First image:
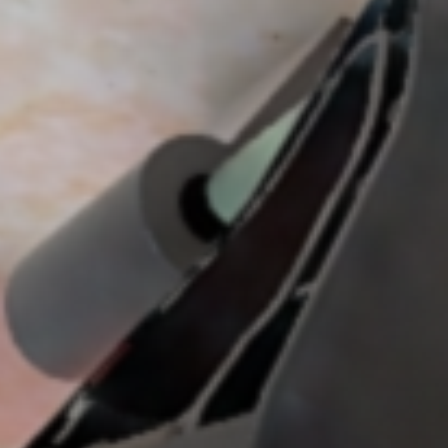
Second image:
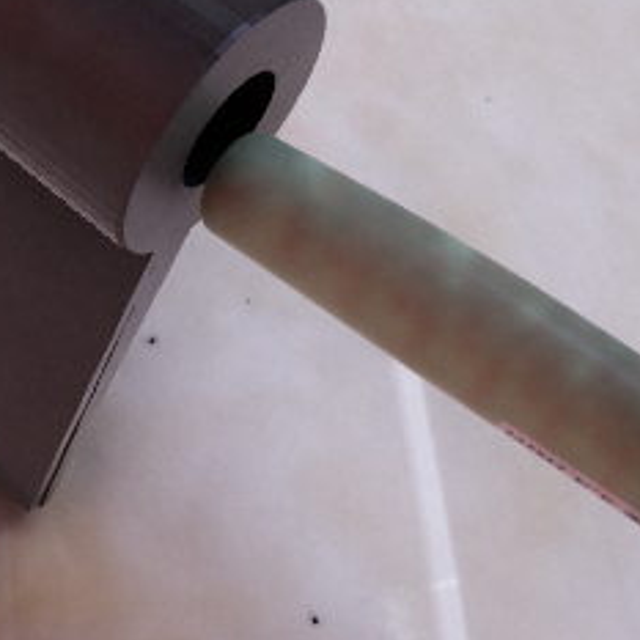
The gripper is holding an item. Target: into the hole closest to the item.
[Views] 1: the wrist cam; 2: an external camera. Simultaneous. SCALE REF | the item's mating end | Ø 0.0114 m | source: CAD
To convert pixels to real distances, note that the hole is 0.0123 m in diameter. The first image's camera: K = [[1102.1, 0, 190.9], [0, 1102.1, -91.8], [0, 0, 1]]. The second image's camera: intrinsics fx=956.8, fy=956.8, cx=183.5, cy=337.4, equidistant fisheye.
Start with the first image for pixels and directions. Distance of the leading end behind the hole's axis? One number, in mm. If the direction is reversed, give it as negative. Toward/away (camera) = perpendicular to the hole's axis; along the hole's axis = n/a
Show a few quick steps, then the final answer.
The first image: leading end at (230, 197), hole at (211, 209)
The second image: leading end at (224, 173), hole at (230, 130)
Let g be the gap along the axis, d the offset away from the first image's camera, and s the offset downward in the first image
s ≈ 0.2 mm
In the first image it looks 3.7 mm out along the axis: 0.64 g + 0.77 d = 3.7
In the second image it looks 1.9 mm out along the axis: 0.96 g + 0.09 d - 0.28 s = 1.9
Solving: g = 1.7 mm, d = 3.4 mm
Final answer: +3.4

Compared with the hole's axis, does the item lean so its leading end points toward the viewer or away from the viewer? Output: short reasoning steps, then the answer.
If it were straight, the item would be seen about 41° from end-on
It's seen about 34° from end-on
Its rear end leans 41 - 34 = 7° toward the viewer, so its leading end points away from the viewer
Final answer: Away
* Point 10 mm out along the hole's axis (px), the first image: (244, 186)
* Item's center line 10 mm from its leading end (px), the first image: (259, 178)
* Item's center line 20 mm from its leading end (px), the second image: (424, 298)
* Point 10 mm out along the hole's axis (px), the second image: (323, 200)
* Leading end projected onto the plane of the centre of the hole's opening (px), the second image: (209, 162)
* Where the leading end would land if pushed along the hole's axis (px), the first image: (224, 201)

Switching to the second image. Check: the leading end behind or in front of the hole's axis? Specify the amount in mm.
Behind, 0.9 mm
